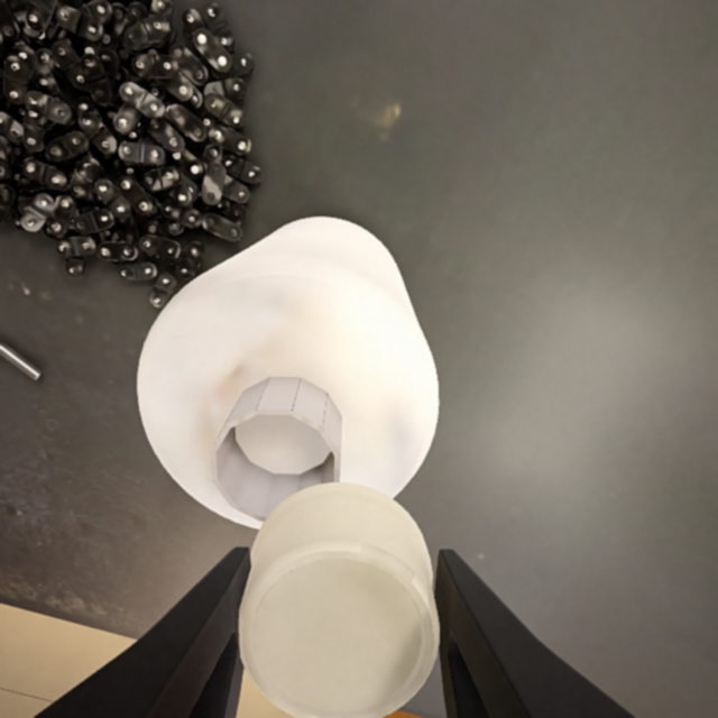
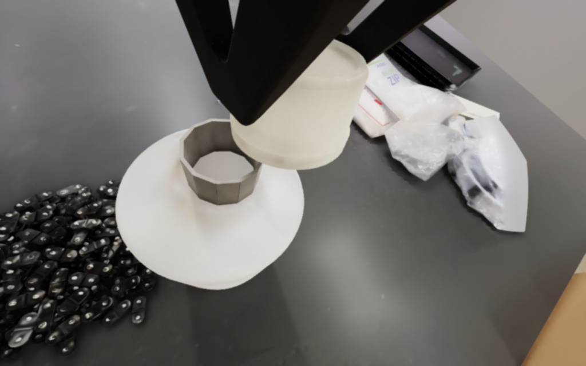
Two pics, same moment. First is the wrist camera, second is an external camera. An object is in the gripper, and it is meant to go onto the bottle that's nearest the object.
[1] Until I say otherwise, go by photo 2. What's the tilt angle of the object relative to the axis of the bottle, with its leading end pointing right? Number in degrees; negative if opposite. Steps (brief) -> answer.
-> Leading end at [290, 131]
10 mm back along its center line: [294, 105]
If it were straight, that would be at [298, 109]
The difference has a component of 4.7 px left
At about 3.1 px/mm, that's 4.7 / 3.1 = 1.5 mm
Its tail end leans asin(1.5 / 10) = 9° that way, so its leading end points right
Answer: +9
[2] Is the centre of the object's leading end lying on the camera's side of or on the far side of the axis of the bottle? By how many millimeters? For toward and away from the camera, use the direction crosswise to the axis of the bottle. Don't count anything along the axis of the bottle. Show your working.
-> Photo 2: leading end at [290, 131], bottle at [224, 148]
Photo 1: leading end at [340, 565], bottle at [275, 467]
Let g be the gap along the axis, d the offset away from photo 2's camera, and s the offset to the right in photo 2
s ≈ 22.5 mm
In photo 2 it looks 7.2 mm out along the axis: 0.61 g + 0.77 d - 0.17 s = 7.2
In photo 1 it looks 17.4 mm out along the axis: 0.53 g - 0.71 d + 0.46 s = 17.4
Solving: g = 15.8 mm, d = 1.8 mm
Answer: far side, 1.8 mm
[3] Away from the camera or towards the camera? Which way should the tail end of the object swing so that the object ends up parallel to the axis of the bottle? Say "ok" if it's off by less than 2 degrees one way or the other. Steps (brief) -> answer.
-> If it were straight, the object would be seen about 46° from end-on
It's seen about 53° from end-on
Its tail end leans 53 - 46 = 7° away from the camera, so its leading end points towards the camera
Answer: towards
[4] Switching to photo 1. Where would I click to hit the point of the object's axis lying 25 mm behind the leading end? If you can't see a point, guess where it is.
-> [337, 639]
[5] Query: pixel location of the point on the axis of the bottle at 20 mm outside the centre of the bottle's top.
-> [261, 518]
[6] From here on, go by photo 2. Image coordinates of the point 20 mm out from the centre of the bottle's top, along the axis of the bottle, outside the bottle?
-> [224, 108]
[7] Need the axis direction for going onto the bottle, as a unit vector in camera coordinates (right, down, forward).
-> [-0.29, 0.47, 0.83]
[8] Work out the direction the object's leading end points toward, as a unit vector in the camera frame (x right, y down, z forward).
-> [-0.14, 0.61, 0.78]
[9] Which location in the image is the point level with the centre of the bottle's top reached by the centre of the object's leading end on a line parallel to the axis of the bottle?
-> [279, 156]
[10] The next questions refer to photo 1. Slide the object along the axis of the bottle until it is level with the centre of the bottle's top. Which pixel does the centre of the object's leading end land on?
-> [342, 521]
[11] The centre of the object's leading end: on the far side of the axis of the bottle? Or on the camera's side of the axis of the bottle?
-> far side
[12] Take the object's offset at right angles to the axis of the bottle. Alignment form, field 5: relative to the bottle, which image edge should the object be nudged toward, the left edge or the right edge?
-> Left edge
